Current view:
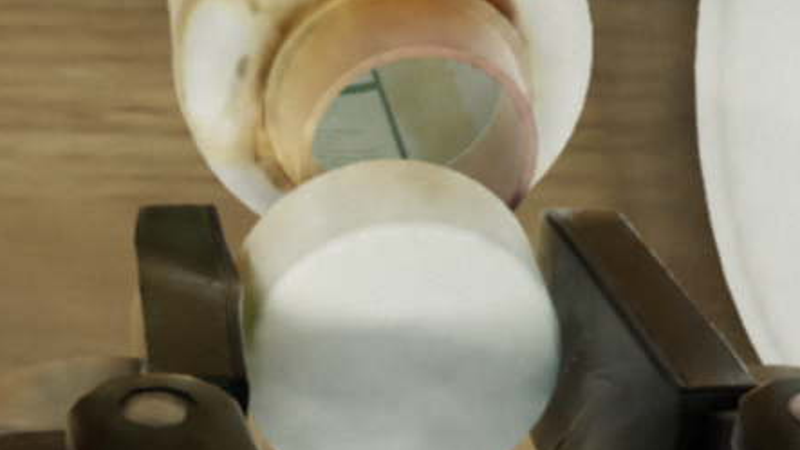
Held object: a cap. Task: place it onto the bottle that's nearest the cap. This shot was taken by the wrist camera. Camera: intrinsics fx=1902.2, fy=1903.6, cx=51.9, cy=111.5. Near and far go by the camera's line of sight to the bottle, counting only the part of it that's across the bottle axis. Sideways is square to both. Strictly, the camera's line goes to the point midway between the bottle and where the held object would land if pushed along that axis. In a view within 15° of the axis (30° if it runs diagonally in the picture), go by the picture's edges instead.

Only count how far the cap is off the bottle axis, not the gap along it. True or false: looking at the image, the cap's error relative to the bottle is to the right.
False
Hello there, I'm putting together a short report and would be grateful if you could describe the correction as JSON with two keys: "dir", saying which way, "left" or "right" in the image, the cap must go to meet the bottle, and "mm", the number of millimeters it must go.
{"dir": "right", "mm": 7.1}
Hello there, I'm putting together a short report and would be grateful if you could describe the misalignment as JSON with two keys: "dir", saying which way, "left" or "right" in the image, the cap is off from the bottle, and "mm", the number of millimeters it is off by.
{"dir": "left", "mm": 7.1}
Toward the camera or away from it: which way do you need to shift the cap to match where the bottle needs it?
Toward
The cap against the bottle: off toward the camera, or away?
away
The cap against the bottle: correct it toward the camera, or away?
toward the camera
